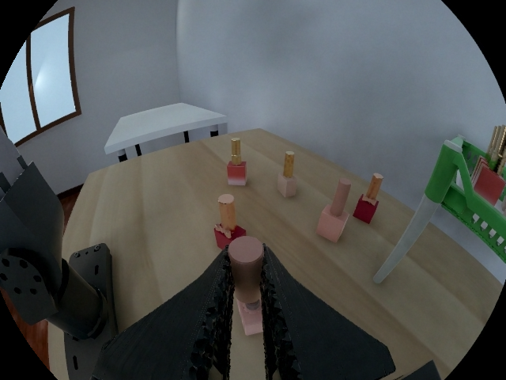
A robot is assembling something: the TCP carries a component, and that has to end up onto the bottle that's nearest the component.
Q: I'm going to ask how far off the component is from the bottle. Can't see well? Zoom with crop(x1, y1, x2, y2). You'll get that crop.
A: crop(200, 250, 300, 350)
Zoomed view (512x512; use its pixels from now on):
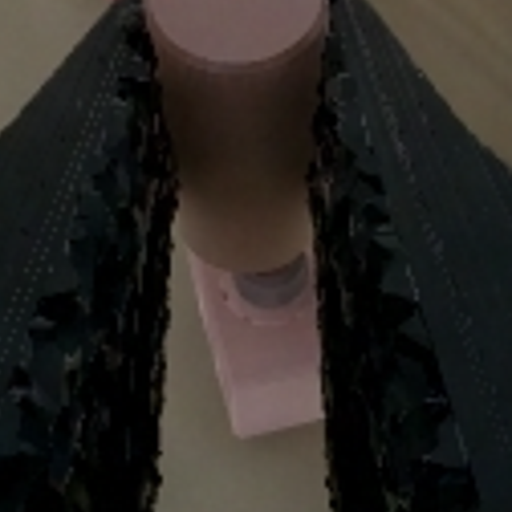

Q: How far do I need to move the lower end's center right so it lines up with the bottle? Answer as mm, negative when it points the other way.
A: 3

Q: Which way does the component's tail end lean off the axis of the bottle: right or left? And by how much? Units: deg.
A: Right, 0.2°

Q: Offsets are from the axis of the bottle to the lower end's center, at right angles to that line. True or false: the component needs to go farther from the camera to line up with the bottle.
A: True

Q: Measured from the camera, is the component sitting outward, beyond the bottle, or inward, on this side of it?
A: Inward

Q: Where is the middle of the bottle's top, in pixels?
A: (269, 256)

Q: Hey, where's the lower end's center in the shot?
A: (247, 207)

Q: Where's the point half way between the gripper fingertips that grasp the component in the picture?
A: (242, 20)

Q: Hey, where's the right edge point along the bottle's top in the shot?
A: (306, 254)

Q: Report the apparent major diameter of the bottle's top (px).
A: 72 px

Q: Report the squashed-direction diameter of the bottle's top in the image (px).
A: 62 px

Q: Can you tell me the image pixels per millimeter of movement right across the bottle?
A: 7.1

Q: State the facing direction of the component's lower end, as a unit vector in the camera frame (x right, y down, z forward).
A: [0.00, 0.82, 0.58]

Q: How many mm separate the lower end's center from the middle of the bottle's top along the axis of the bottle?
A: 27 mm

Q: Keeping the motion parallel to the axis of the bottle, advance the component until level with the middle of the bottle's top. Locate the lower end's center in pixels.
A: (252, 283)
